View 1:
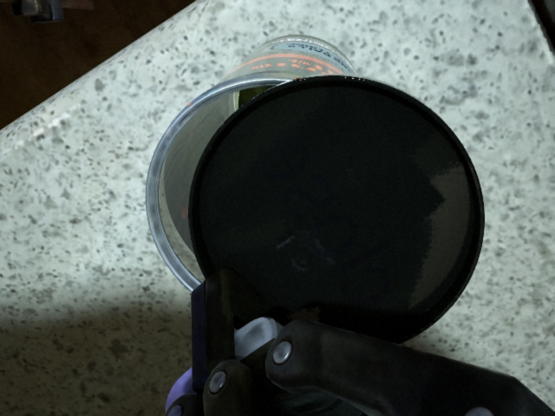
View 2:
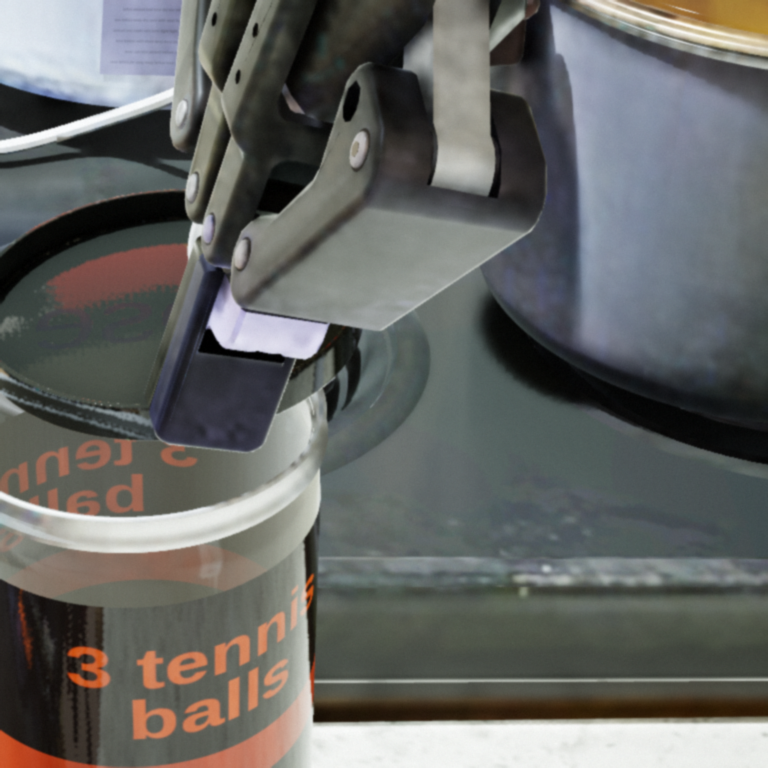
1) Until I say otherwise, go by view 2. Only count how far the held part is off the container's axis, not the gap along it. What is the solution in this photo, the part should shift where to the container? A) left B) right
A
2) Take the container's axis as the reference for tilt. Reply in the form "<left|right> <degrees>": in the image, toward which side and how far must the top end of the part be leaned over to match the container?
right 4
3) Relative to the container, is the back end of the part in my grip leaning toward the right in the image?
No
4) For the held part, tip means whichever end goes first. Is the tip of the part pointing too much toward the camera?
No
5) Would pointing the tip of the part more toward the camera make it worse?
No
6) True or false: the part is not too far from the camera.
False
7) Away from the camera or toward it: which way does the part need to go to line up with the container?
toward
